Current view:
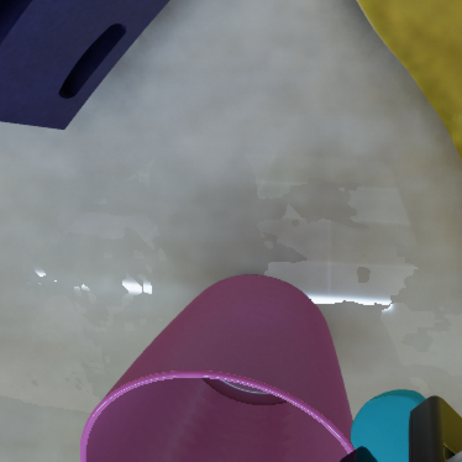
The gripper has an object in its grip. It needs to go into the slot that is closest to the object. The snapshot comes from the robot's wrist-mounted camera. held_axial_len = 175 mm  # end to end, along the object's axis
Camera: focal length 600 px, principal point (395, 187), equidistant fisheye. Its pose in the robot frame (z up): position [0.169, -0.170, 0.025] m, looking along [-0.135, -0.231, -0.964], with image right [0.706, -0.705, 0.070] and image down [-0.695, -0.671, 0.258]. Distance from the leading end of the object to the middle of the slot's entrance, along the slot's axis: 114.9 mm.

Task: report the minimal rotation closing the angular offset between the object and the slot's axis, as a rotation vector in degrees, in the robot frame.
[10, 1, 3]
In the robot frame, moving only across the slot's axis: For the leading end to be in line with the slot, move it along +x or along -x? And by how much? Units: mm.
4.3 mm +x
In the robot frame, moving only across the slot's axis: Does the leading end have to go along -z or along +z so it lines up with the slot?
+z
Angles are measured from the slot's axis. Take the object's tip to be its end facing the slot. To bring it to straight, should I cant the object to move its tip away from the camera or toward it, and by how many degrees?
Tip toward the camera, 8°
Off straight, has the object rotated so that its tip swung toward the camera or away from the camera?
Away from the camera
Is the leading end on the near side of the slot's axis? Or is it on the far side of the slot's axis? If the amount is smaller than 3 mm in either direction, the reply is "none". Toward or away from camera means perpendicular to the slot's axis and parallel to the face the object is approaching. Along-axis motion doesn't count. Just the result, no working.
far side
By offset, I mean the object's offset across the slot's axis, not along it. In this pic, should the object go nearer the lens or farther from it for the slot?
Nearer
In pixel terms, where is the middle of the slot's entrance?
(90, 61)
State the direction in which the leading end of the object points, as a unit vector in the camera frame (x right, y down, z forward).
[-0.60, -0.75, 0.27]
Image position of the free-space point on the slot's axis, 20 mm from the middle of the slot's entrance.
(127, 110)
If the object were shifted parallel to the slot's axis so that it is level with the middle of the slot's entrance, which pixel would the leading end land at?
(92, 75)
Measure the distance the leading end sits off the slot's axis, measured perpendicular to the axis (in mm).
6.6
